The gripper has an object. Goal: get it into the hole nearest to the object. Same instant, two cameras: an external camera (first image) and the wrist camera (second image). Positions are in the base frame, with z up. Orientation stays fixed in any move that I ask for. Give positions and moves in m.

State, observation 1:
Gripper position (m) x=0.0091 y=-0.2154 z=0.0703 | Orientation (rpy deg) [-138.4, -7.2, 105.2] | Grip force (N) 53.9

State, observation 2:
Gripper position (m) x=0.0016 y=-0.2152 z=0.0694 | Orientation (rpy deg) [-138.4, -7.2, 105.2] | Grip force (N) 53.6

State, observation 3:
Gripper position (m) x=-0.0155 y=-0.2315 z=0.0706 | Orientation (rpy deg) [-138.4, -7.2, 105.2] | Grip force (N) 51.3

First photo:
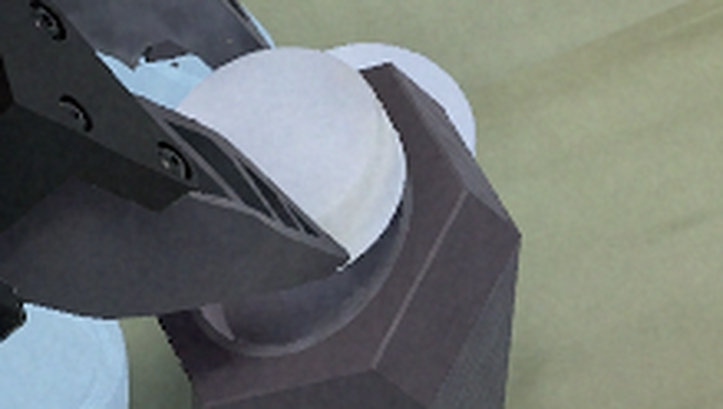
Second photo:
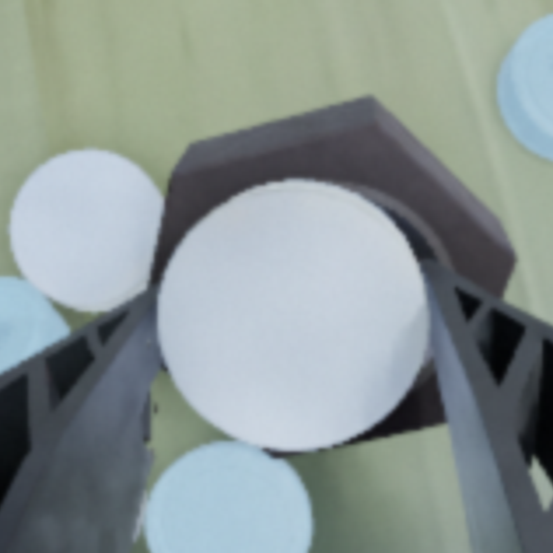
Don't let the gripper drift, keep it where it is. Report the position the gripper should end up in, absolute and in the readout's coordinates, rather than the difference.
x=-0.0155 y=-0.2315 z=0.0706
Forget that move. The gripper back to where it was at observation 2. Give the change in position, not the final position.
x=0.0171 y=0.0163 z=-0.0012
